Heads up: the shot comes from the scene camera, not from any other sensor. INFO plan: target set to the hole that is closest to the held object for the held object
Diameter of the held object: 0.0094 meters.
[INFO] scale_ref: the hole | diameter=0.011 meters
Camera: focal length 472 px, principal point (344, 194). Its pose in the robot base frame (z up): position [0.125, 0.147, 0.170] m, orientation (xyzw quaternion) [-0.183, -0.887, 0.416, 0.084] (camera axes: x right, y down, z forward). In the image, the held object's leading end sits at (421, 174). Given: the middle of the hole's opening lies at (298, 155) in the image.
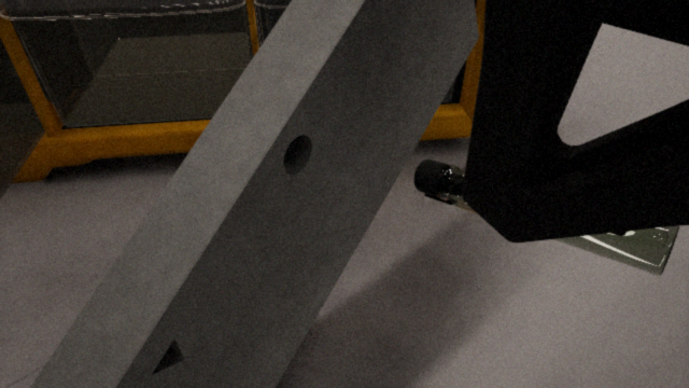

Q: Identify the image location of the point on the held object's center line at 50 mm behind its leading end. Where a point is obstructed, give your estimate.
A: (667, 250)
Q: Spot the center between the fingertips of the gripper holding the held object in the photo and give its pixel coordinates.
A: (500, 203)
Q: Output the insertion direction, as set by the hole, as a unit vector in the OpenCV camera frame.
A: [-0.80, -0.39, 0.47]
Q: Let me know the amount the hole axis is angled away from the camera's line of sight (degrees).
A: 55°
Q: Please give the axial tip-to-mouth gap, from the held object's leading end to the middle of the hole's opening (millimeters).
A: 31.9 mm
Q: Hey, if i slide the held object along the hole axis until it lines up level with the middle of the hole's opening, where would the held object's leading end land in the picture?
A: (317, 130)
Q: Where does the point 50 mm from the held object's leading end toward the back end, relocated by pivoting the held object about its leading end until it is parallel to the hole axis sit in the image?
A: (656, 273)
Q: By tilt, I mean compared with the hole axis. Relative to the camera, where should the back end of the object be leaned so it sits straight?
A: Away from the camera
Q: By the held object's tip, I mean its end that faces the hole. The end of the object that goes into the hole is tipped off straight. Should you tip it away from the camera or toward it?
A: toward
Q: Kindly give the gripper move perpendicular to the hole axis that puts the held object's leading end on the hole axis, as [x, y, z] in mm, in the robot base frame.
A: [7.1, 4.0, -3.5]
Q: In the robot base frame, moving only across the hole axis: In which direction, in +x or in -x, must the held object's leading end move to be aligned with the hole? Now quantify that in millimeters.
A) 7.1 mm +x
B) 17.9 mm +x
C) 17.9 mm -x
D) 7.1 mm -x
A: A
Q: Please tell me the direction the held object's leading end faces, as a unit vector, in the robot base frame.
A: [0.44, -0.88, -0.16]
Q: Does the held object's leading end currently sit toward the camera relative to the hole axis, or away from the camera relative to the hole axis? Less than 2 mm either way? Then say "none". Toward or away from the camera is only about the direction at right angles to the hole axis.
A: Away
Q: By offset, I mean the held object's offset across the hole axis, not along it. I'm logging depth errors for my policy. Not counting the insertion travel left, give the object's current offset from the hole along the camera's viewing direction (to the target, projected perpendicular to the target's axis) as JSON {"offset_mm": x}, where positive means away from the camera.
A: {"offset_mm": 3.7}
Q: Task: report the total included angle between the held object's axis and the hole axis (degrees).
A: 9°
